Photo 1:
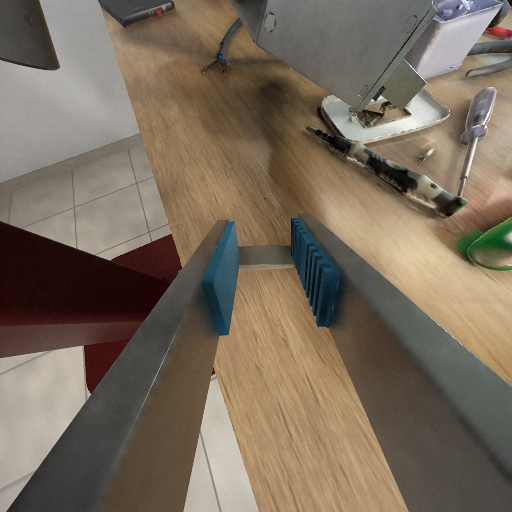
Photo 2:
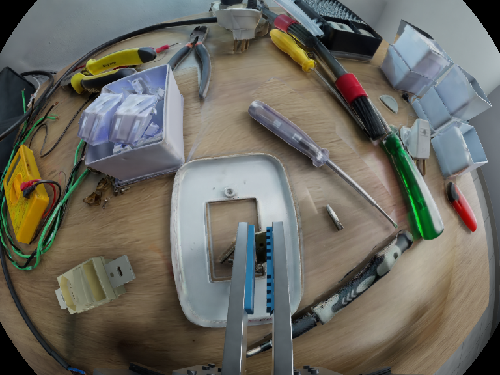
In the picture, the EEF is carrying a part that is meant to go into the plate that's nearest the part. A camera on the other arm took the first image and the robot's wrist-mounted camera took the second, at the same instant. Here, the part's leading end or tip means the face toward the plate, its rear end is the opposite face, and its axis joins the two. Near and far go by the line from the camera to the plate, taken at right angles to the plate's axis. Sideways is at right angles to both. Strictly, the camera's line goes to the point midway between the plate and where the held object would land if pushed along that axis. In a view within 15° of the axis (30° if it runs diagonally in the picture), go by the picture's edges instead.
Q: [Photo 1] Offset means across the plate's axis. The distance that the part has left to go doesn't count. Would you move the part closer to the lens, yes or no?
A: No
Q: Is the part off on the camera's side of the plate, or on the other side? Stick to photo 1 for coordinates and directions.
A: the camera's side
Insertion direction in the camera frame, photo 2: [-0.03, 0.29, 0.96]
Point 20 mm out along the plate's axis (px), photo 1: (394, 84)
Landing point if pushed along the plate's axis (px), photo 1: (385, 117)
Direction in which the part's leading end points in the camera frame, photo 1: [0.22, 0.33, 0.92]
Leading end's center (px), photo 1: (390, 107)
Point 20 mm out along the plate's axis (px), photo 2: (232, 238)
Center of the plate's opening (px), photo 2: (234, 239)
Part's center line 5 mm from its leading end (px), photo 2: (261, 247)
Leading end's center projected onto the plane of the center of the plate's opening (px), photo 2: (259, 246)
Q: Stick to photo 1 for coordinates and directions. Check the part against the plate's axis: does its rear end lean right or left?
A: Left
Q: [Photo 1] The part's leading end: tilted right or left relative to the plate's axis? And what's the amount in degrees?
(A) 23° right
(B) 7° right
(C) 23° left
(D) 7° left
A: B
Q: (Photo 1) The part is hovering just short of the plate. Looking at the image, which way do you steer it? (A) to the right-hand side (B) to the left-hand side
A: B
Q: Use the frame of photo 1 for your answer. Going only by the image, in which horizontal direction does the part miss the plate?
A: Rightward
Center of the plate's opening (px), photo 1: (382, 107)
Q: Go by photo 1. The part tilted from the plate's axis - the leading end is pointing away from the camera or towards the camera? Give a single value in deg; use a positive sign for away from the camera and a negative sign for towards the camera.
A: 5
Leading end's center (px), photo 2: (261, 246)
